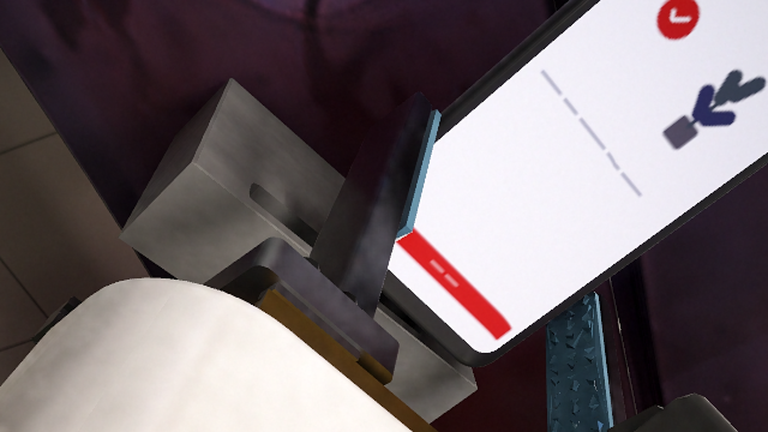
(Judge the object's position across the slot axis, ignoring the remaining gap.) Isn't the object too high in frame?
No
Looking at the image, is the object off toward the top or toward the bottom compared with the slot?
It's off toward the bottom of the image.
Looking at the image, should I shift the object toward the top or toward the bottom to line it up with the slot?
Shift it toward the top of the image.
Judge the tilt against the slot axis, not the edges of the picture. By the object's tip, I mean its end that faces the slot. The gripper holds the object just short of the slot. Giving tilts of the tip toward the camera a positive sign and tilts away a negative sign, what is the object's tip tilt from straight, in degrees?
+2°
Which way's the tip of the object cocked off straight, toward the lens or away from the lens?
Toward
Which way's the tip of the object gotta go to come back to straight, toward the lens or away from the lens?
Away
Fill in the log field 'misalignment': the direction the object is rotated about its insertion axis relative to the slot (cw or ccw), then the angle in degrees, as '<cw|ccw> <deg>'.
cw 4
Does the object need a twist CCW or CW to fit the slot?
It needs a 4° twist CCW.
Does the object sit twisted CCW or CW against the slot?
It sits twisted 4° CW.
